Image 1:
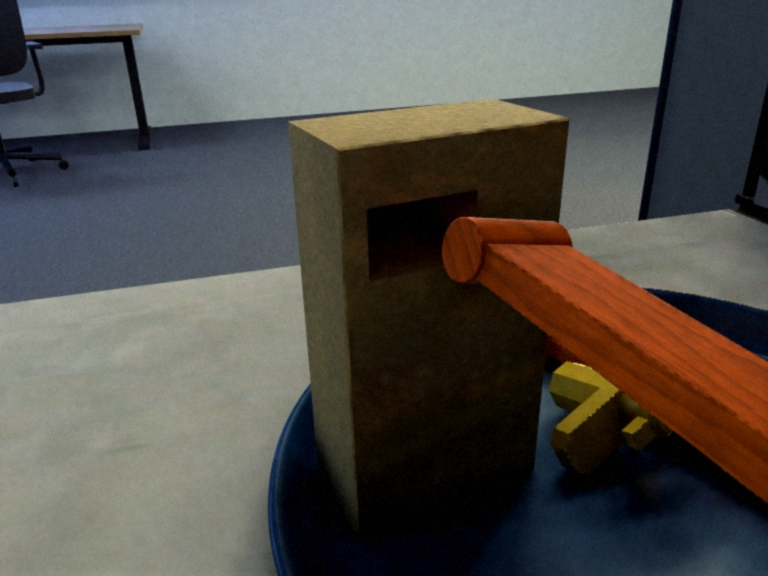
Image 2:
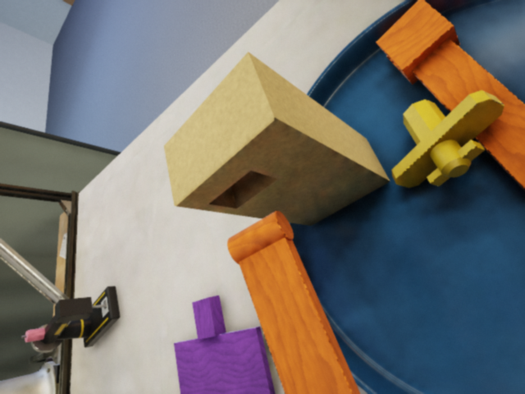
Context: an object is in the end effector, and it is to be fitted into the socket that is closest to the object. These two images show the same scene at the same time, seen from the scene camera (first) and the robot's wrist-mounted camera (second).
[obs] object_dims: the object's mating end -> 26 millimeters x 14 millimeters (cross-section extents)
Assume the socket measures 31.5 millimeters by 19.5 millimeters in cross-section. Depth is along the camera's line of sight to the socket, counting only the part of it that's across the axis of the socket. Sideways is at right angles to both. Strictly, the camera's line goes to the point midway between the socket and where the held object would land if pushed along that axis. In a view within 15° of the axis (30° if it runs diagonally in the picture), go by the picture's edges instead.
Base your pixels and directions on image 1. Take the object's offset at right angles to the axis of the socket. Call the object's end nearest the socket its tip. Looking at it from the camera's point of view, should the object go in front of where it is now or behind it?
front
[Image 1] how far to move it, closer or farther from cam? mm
closer, 1 mm
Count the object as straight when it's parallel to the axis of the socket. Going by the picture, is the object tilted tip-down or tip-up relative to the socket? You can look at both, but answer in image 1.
tip-up
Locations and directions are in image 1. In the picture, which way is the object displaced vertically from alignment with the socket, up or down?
Up
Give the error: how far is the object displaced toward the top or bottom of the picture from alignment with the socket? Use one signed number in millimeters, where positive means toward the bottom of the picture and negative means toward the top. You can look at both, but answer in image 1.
-8 mm
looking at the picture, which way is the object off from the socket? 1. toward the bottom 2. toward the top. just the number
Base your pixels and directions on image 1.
2
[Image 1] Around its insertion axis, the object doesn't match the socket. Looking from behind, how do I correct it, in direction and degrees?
Counter-clockwise by 13°
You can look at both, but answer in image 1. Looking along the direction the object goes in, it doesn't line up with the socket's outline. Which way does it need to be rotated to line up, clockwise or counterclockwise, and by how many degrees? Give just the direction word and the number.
counterclockwise 13
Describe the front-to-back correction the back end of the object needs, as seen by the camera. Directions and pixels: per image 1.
Leaning toward the camera
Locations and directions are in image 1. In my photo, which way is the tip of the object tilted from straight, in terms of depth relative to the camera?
Toward the camera
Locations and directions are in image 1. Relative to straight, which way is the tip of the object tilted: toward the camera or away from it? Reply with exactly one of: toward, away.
toward
